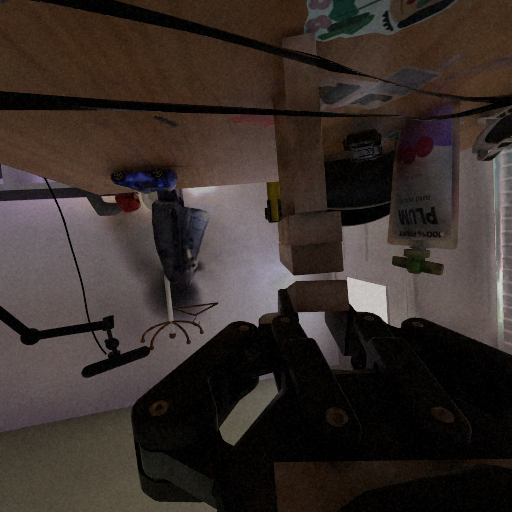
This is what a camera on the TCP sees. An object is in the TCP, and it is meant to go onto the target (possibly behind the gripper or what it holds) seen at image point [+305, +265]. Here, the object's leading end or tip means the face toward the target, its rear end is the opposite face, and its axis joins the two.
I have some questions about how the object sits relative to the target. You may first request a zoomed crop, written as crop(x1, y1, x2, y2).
crop(230, 220, 370, 360)
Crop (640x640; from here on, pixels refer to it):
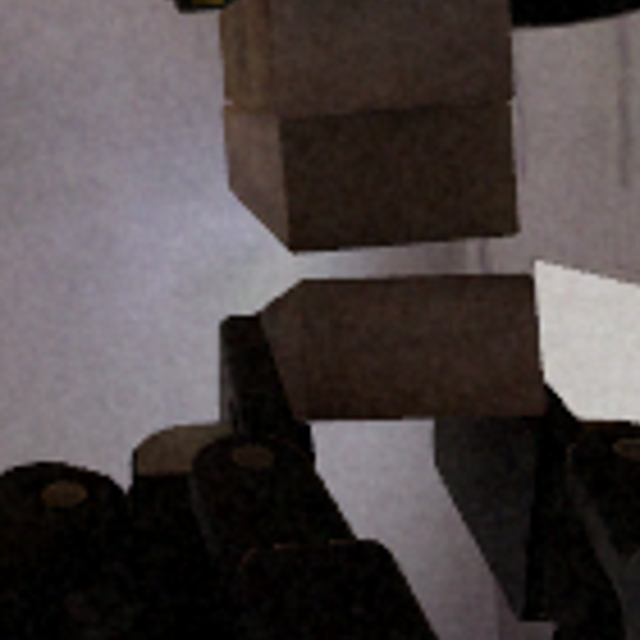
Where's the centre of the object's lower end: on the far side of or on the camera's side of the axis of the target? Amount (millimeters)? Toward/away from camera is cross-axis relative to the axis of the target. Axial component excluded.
Unclear from this view: probably between 23.0 mm to the camera's side and 1.0 mm to the camera's side. I'd look again from closer, or from another side.
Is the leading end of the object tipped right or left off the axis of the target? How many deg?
1° right
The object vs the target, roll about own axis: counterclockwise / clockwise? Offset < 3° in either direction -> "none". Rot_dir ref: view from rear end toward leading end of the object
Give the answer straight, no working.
none
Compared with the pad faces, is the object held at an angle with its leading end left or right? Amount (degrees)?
1° left
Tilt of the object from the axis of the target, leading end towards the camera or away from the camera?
Away
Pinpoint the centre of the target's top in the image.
x=343, y=209
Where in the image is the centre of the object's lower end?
x=348, y=306
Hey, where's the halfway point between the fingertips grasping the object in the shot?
x=350, y=385
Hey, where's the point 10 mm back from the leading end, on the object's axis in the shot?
x=354, y=383
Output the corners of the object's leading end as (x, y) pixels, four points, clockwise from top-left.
x=228, y=329, x=297, y=278, x=536, y=271, x=381, y=324
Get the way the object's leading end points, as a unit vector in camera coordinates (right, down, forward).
[-0.03, -0.98, 0.20]
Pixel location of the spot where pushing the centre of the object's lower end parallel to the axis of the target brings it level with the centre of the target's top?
x=342, y=215
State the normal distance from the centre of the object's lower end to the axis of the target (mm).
6.0
